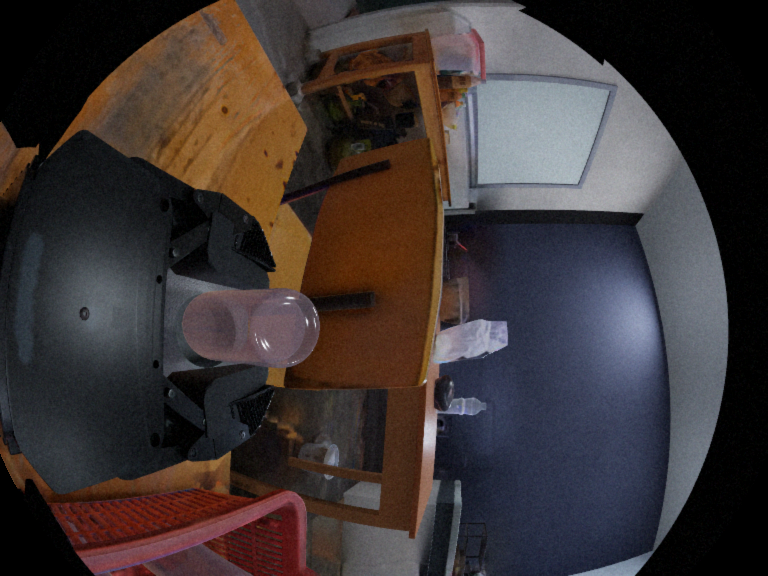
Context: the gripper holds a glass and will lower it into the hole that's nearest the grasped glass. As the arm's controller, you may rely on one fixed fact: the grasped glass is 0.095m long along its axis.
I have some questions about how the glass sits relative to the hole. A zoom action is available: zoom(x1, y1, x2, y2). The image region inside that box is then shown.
zoom(100, 250, 380, 530)
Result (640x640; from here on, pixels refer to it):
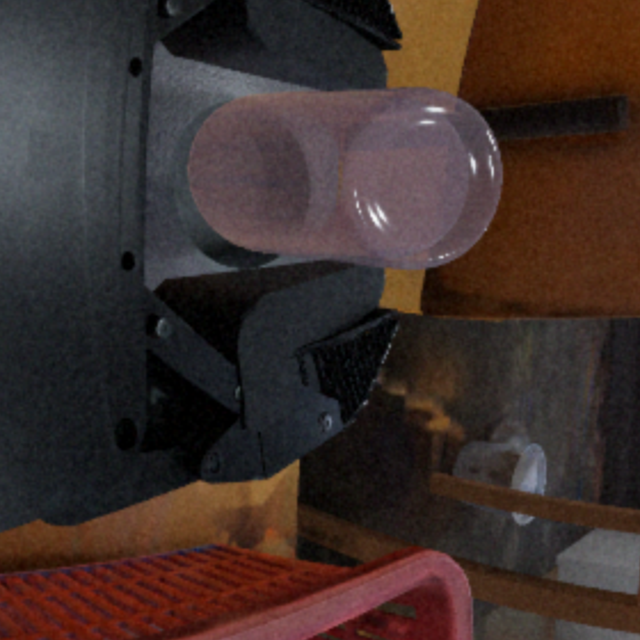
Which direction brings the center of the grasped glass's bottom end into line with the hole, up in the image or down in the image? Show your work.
Leading end at [271, 172], hole at [248, 188]
Gap along the axis ≈ 12.7 mm
Pushed straight in, it lands at [248, 171]
Its miss has a component of 17.2 px up in the image
Scale that way ≈ 2.72 px/mm
Offset = 17.2 / 2.72 = 6.3 mm
=> down
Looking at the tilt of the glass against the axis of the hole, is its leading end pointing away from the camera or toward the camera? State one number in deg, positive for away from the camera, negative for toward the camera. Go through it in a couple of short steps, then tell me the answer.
If it were straight, the glass would be seen about 43° from end-on
It's seen about 26° from end-on
Its tail end leans 43 - 26 = 17° toward the camera, so its leading end points away from the camera
=> 17
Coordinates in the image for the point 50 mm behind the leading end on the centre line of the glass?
[342, 178]
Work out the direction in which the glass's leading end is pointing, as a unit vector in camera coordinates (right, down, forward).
[-0.86, 0.07, 0.51]
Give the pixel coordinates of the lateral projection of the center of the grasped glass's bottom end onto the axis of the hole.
[270, 190]
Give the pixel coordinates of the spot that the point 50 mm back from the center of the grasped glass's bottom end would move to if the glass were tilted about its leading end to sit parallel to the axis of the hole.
[376, 179]
